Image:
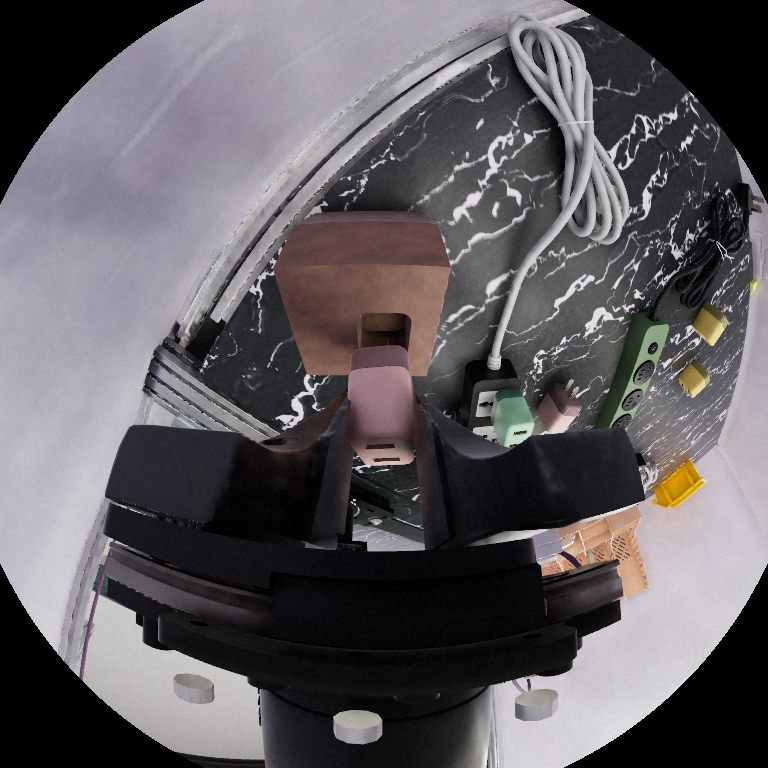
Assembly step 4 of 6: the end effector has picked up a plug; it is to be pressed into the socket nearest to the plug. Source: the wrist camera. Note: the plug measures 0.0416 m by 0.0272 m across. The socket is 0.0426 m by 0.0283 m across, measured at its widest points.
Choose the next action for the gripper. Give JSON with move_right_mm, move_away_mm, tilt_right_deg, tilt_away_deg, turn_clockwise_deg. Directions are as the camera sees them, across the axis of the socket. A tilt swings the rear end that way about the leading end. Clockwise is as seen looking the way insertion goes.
{"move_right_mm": -0.5, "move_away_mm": -0.3, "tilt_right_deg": 0, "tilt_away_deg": 0, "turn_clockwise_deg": 10}

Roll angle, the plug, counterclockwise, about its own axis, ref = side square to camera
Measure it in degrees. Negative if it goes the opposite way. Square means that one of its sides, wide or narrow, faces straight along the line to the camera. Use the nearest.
10

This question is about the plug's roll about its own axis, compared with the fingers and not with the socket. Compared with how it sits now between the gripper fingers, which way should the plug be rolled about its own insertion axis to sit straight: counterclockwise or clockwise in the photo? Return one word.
clockwise

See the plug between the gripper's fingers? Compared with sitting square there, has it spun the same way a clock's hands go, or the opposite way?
It has spun the opposite way to a clock's hands, by 8°.

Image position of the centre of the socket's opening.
(383, 340)

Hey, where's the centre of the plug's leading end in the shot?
(384, 345)

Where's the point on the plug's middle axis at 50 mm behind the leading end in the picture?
(383, 430)

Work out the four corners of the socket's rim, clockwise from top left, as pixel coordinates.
(355, 312), (412, 313), (406, 363), (359, 363)

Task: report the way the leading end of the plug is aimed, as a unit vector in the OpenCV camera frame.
[0.01, -0.84, 0.54]

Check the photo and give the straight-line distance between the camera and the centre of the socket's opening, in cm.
16.1 cm

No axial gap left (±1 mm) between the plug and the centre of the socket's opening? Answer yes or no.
No

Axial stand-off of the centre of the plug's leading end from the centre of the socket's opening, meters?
0.0032 m

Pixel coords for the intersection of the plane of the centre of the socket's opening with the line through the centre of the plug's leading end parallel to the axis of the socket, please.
(384, 341)

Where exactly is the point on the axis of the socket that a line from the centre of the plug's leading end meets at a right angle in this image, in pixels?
(383, 345)
